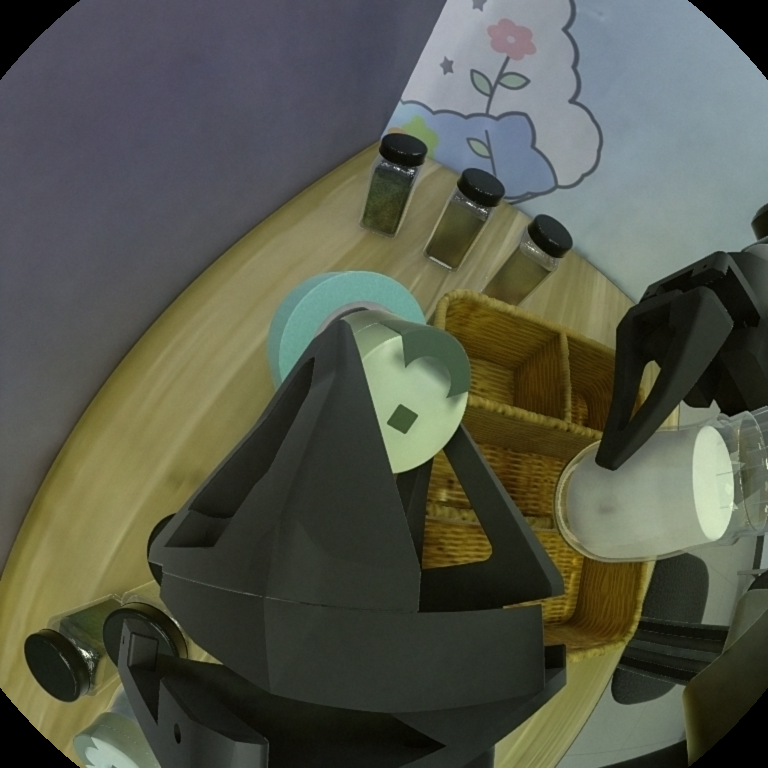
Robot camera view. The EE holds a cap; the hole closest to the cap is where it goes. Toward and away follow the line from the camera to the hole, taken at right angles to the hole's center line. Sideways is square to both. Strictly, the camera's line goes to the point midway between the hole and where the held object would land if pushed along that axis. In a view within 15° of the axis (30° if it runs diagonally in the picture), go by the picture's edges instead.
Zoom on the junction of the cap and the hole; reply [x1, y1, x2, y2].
[180, 150, 540, 510]
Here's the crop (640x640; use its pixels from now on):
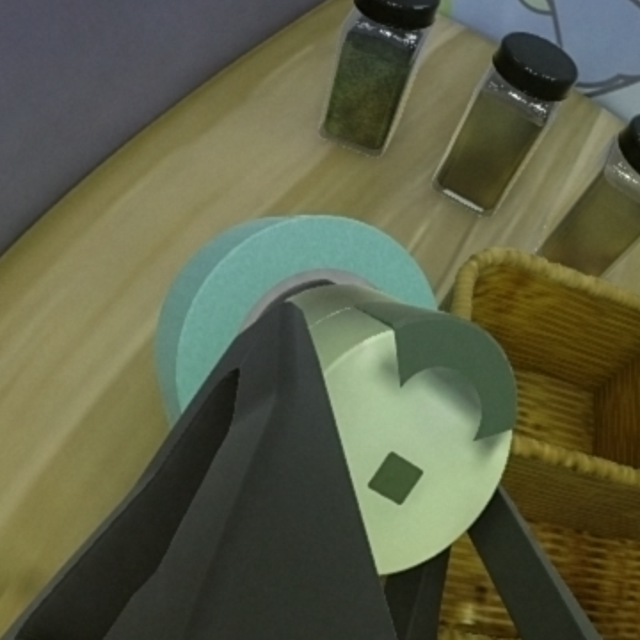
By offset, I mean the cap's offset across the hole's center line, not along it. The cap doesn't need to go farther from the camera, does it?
Yes, it does.
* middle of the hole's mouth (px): (323, 365)
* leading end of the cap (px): (335, 405)
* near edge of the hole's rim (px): (252, 326)
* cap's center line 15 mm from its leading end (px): (369, 430)
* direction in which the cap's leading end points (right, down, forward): [-0.45, -0.33, 0.83]
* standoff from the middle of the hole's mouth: 55.6 mm
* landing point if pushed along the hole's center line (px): (247, 352)
